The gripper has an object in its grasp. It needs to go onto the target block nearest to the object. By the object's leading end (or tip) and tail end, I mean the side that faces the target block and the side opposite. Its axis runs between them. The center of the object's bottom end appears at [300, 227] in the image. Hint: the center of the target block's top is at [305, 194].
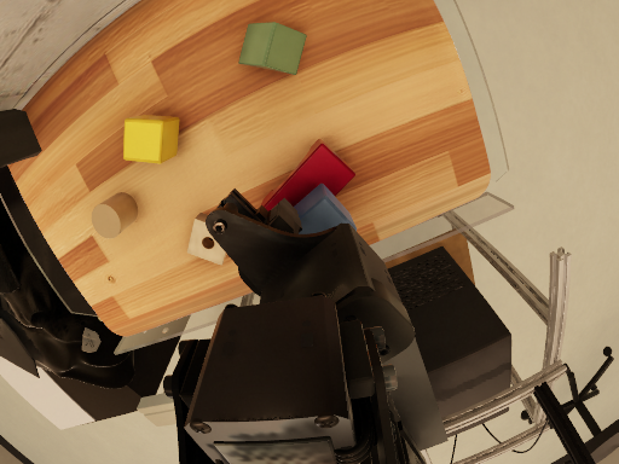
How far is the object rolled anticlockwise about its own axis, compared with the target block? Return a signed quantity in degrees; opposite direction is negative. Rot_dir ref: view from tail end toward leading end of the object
-6

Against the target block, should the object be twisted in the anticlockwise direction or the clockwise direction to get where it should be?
anticlockwise

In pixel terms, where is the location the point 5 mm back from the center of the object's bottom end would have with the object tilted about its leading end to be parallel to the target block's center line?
[300, 231]

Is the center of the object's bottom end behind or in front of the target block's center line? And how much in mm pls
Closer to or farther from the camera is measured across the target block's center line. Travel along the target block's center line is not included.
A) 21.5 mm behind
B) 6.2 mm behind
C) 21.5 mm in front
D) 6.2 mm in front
A

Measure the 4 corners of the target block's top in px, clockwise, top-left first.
[321, 142], [357, 175], [291, 241], [256, 213]

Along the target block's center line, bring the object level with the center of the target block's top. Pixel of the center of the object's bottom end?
[300, 226]

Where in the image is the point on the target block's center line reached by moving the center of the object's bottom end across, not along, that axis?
[305, 195]

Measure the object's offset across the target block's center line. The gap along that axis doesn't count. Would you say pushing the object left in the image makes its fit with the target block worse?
Yes

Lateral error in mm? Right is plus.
-2.8 mm

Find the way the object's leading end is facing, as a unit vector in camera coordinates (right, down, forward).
[-0.04, -0.40, 0.92]

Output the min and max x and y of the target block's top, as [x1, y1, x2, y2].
[256, 142, 357, 241]
